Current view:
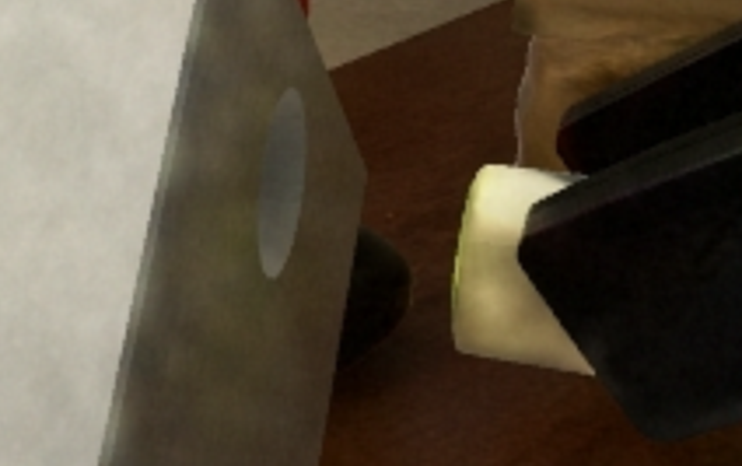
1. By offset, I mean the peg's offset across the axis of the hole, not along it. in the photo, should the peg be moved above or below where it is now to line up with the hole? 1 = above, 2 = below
1

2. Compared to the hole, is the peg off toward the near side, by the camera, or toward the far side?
Toward the far side, 4.2 mm.

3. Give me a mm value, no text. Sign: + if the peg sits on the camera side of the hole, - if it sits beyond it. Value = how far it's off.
-4.2

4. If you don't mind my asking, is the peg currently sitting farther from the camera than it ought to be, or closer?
farther
